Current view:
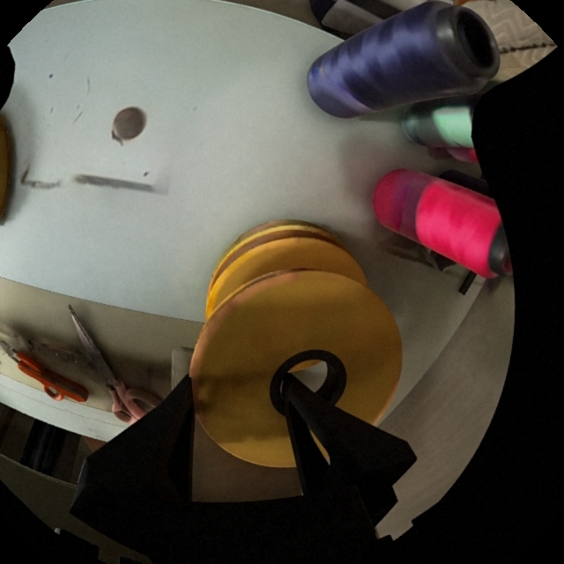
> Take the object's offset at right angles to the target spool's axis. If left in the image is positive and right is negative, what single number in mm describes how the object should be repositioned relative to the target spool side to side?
-6.7 mm
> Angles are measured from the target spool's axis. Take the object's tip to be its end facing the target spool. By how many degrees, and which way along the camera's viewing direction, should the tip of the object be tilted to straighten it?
22° toward the camera
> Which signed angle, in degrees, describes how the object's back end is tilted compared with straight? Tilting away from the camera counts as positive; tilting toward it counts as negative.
-22°
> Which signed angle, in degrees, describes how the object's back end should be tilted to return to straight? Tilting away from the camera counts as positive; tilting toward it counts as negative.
+22°
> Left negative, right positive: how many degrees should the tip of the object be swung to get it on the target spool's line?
9°
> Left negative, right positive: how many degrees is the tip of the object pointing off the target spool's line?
-9°
